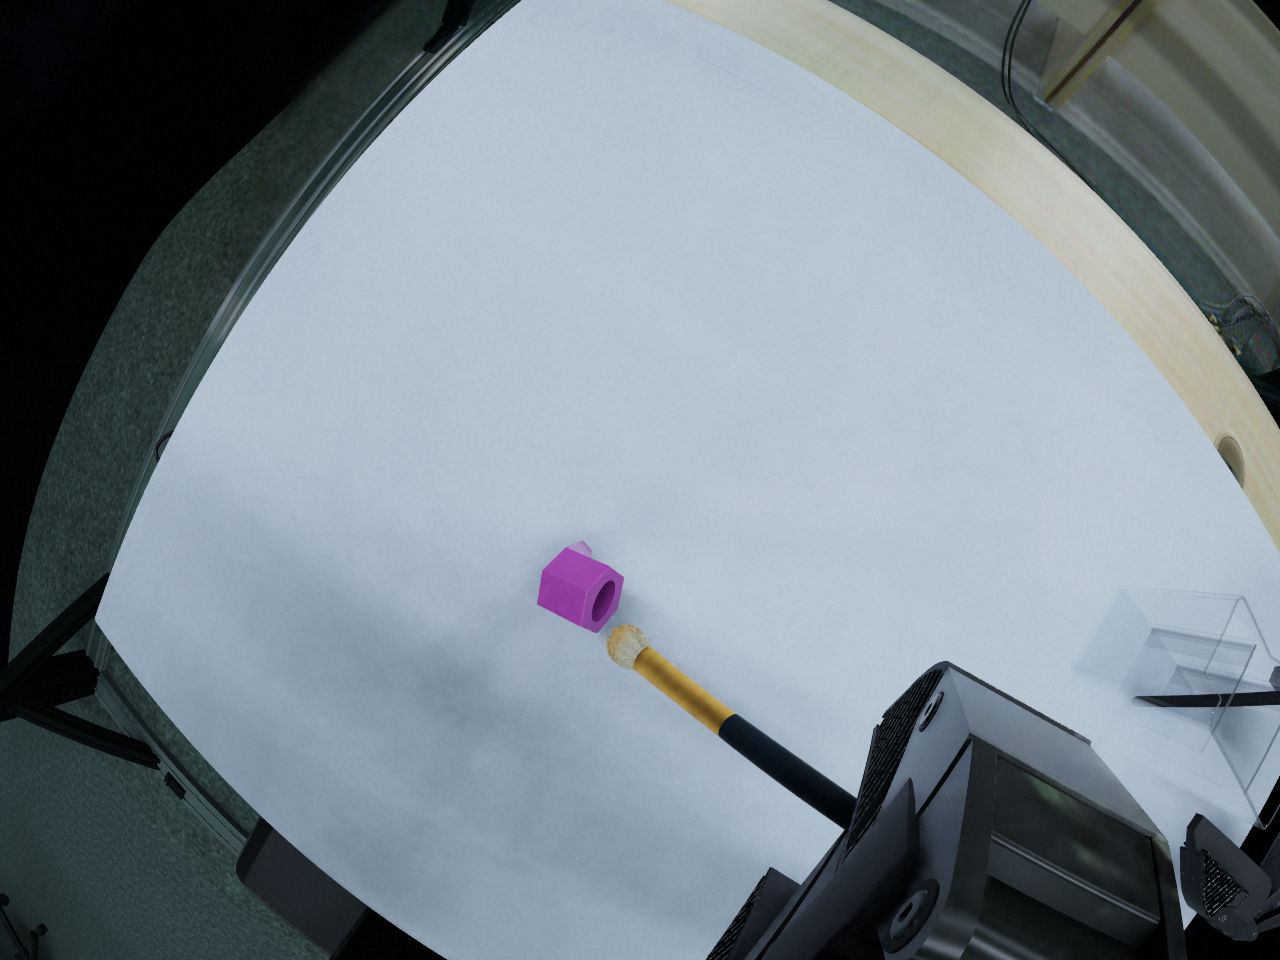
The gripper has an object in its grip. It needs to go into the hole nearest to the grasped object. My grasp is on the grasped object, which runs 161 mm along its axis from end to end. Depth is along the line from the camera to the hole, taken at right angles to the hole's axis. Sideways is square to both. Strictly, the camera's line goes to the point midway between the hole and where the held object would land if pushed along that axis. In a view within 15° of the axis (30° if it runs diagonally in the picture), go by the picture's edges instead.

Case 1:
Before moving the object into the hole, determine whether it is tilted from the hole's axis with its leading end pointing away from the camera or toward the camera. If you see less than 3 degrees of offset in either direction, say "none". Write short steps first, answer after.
If it were straight, the object would be seen about 65° from end-on
It's seen about 46° from end-on
Its tail end leans 65 - 46 = 19° toward the camera, so its leading end points away from the camera
Final answer: away
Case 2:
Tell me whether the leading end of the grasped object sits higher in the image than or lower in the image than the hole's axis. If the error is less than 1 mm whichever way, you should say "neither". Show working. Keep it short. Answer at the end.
Leading end at (614, 634), hole at (603, 601)
Gap along the axis ≈ 7.9 mm
Pushed straight in, it lands at (593, 624)
Its miss has a component of 25.2 px down in the image
Scale that way ≈ 3.15 px/mm
Offset = 25.2 / 3.15 = 8.0 mm
Final answer: lower
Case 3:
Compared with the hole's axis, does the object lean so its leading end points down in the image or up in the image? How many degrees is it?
up, 9 degrees
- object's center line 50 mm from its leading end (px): (725, 722)
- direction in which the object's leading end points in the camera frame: [-0.59, -0.26, 0.76]
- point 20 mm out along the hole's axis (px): (657, 625)
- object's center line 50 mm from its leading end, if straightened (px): (761, 701)
